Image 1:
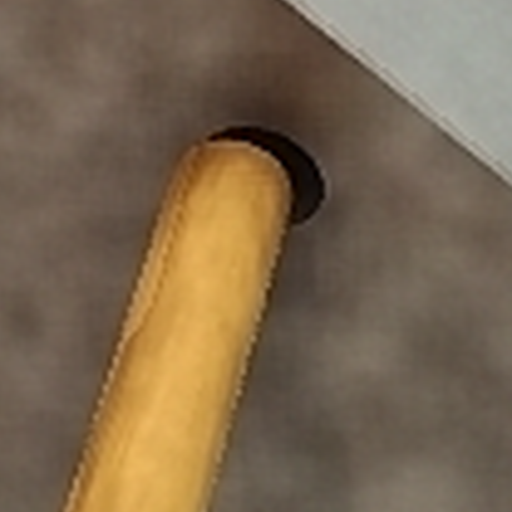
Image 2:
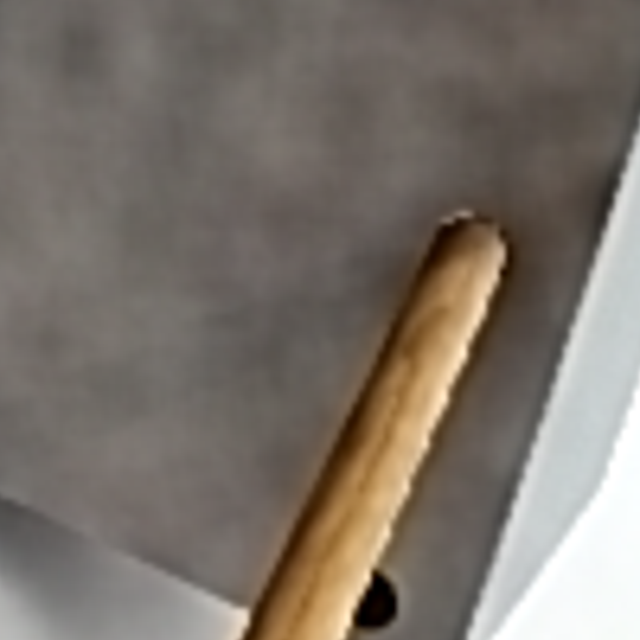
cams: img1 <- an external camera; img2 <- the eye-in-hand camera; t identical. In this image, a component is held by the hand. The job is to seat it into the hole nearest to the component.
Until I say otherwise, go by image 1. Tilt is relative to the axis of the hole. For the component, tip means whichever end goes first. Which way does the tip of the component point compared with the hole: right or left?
Left
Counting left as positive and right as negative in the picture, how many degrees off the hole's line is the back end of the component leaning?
-5°
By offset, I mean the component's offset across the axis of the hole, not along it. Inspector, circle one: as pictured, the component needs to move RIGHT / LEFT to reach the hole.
Right
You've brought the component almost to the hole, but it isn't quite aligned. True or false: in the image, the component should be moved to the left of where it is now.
False
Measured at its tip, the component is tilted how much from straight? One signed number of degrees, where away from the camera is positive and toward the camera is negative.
+8°
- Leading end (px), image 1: x=235, y=178
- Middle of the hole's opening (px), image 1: x=260, y=177
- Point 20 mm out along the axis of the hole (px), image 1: x=169, y=378
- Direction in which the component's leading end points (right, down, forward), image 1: [0.23, -0.58, 0.79]
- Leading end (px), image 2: x=471, y=245
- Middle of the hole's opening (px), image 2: x=471, y=251
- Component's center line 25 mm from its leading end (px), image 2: x=423, y=351
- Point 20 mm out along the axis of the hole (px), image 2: x=406, y=319
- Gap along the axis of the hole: 1.7 mm
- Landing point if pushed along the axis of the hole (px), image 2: x=476, y=239
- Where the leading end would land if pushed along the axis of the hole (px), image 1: x=243, y=161
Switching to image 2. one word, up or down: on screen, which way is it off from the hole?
up
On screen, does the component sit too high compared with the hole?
Yes
